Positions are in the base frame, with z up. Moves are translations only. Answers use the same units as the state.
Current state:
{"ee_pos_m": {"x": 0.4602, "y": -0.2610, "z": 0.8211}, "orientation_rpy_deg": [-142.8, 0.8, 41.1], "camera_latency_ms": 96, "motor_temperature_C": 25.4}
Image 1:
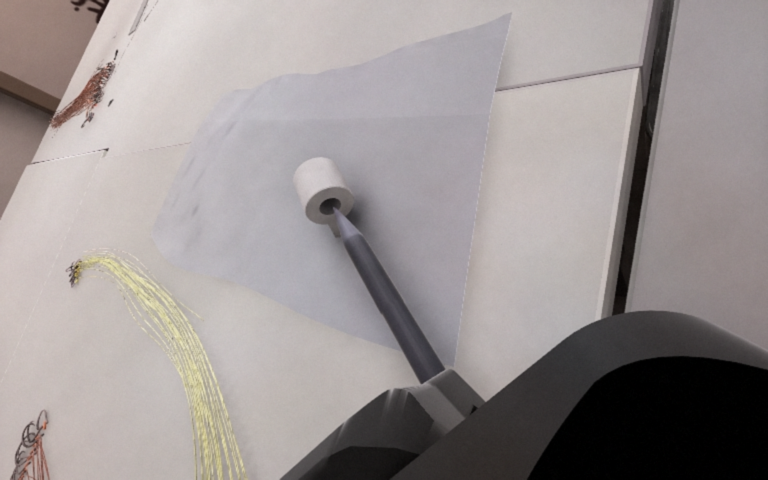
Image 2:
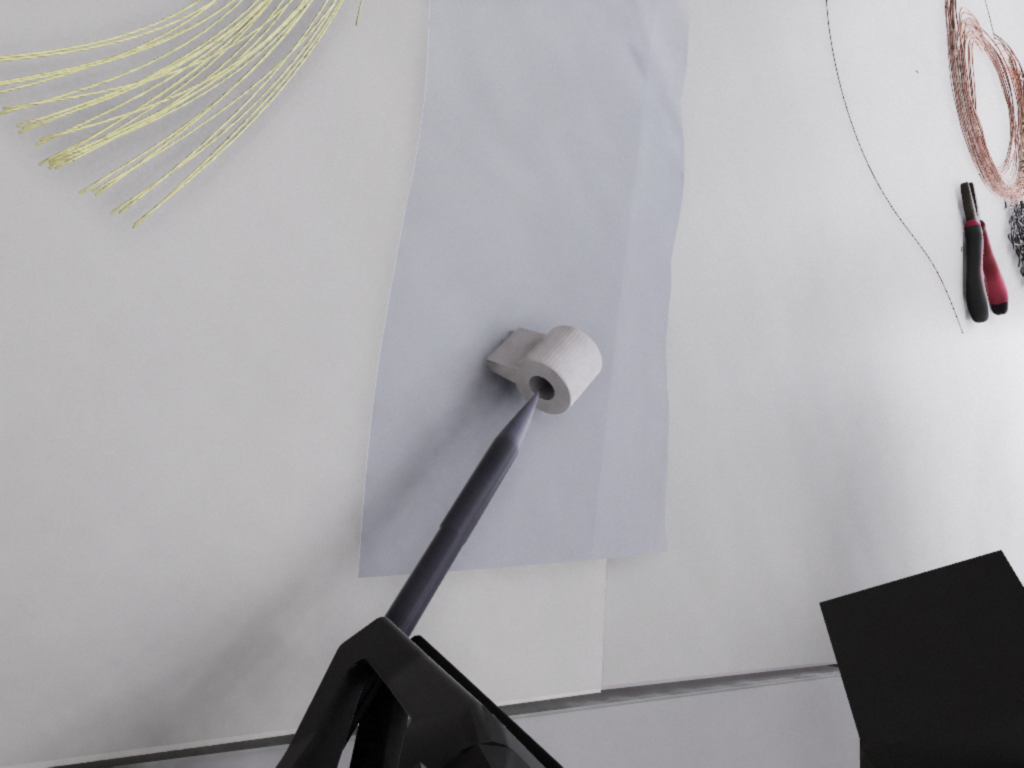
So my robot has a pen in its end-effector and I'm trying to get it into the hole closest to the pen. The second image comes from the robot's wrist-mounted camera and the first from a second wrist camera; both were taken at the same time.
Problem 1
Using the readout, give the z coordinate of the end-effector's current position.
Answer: 0.8211 m

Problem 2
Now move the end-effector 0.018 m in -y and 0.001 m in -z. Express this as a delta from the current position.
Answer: {"x": 0.0000, "y": -0.0180, "z": -0.0010}
